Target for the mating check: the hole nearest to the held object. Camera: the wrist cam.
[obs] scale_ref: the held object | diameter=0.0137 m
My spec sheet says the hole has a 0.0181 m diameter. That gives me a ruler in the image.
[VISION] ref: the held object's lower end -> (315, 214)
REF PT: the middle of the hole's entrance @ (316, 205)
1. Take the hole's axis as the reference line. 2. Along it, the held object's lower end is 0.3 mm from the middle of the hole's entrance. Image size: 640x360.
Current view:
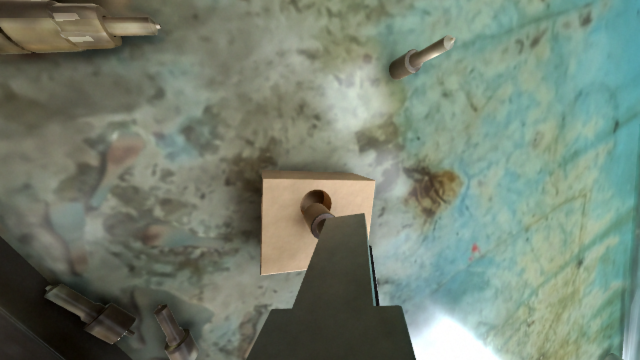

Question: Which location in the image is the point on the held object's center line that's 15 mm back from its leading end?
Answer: (323, 225)
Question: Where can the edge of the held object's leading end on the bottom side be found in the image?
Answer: (315, 226)
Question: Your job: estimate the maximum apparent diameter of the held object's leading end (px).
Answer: 25 px
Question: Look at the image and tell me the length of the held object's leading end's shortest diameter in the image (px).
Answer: 22 px
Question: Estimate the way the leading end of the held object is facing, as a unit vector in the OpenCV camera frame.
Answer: [-0.29, -0.17, 0.94]
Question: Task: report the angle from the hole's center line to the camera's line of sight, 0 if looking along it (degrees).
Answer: 24°
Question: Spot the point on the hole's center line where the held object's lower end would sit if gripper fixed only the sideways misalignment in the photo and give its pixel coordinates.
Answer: (316, 205)
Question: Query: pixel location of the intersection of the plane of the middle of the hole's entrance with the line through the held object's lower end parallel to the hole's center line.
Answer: (315, 214)
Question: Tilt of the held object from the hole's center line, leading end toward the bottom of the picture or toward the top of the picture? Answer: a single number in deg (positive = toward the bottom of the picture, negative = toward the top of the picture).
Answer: 0
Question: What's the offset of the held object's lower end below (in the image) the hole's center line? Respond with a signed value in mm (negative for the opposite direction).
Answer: 5
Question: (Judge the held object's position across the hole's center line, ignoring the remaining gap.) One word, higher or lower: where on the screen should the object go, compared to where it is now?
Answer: higher
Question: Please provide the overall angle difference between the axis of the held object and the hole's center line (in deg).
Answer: 1°
